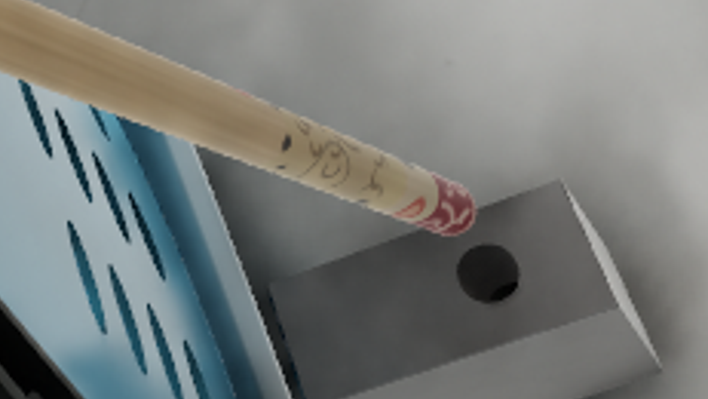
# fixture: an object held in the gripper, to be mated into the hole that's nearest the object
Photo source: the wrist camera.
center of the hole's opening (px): (488, 273)
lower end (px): (452, 210)
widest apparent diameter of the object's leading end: 55 px
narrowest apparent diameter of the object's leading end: 52 px
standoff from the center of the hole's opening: 1.30 cm
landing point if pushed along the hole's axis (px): (477, 243)
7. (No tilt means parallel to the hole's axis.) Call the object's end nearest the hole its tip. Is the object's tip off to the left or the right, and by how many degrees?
The right, 7°
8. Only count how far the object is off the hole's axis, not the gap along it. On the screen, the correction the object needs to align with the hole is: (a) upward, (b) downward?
(b) downward
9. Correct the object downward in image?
Yes
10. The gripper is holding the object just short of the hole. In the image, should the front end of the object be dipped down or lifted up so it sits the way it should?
down
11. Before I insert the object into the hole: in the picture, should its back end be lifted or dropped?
Lifted
